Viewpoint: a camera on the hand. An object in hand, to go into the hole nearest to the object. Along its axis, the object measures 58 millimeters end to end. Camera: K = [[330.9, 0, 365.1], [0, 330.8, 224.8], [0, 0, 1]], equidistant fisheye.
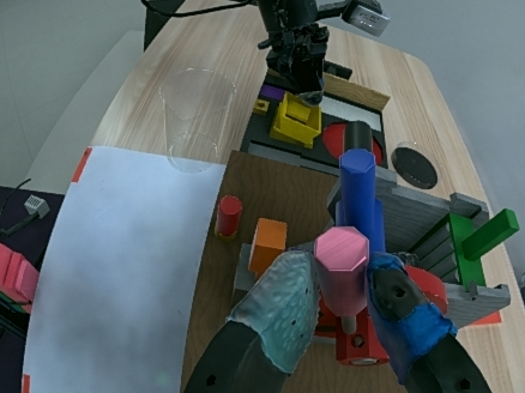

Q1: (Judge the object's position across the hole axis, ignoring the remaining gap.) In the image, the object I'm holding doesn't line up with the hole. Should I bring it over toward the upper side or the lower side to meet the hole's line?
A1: lower

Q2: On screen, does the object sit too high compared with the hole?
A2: Yes

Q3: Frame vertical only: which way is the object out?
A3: Toward the top

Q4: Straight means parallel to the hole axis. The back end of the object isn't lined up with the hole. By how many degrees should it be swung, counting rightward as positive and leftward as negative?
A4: -12°

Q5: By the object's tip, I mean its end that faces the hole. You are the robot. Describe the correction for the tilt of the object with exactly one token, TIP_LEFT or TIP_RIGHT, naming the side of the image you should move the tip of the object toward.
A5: TIP_RIGHT

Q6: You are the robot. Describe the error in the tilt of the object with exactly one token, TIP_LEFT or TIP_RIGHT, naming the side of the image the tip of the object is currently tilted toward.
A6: TIP_LEFT

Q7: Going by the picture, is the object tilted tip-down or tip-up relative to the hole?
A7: tip-down
